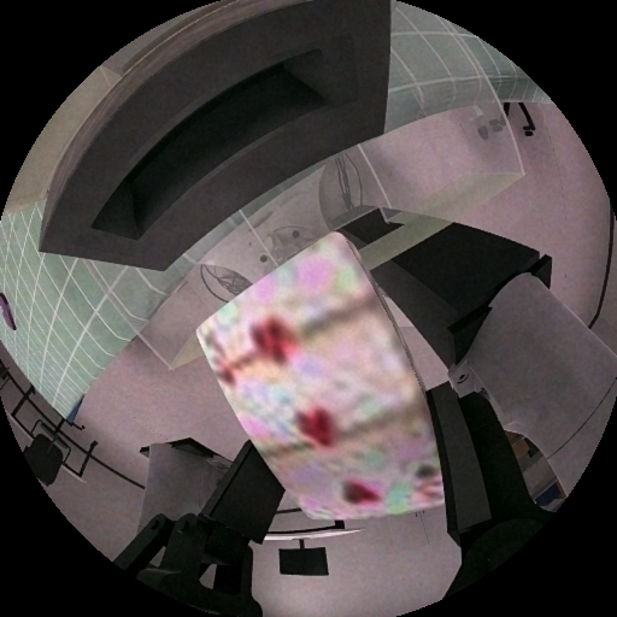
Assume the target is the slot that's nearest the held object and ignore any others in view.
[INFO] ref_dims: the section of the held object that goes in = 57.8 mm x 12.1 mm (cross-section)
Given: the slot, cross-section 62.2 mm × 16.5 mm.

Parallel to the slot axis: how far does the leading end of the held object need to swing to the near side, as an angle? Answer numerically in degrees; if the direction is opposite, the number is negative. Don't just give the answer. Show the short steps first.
Leading end at [259, 286]
50 mm back along its center line: [335, 434]
If it were straight, that would be at [337, 432]
The difference has a component of 0.5 px to the near side
At about 1.41 px/mm, that's 0.5 / 1.41 = 0.4 mm
Its rear end leans asin(0.4 / 50) = 0° that way
So: 0
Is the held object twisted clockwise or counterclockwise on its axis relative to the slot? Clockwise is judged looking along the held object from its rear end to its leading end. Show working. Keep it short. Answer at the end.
Across its leading end, its midline runs from [207, 326] to [340, 232]
Matched to the slot, that would run from [195, 328] to [344, 238]
So it's rolled about 13° counterclockwise
So: counterclockwise
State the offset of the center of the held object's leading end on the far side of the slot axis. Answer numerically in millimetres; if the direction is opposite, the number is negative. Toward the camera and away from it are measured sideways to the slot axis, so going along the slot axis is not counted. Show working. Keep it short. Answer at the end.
Leading end at [259, 286], slot at [198, 147]
Gap along the axis ≈ 25.3 mm
Pushed straight in, it lands at [229, 222]
Its miss has a component of 78.8 px to the far side
Scale that way ≈ 2.37 px/mm
Offset = 78.8 / 2.37 = 33.2 mm
So: 33.2
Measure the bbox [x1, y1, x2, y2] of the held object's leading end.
[194, 226, 346, 328]
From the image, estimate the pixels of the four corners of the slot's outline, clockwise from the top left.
[89, 227], [320, 47], [332, 103], [137, 240]
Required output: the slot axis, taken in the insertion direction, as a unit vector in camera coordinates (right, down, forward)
[-0.46, -0.88, 0.09]
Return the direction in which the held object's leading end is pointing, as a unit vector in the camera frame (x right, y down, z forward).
[-0.45, -0.89, 0.10]
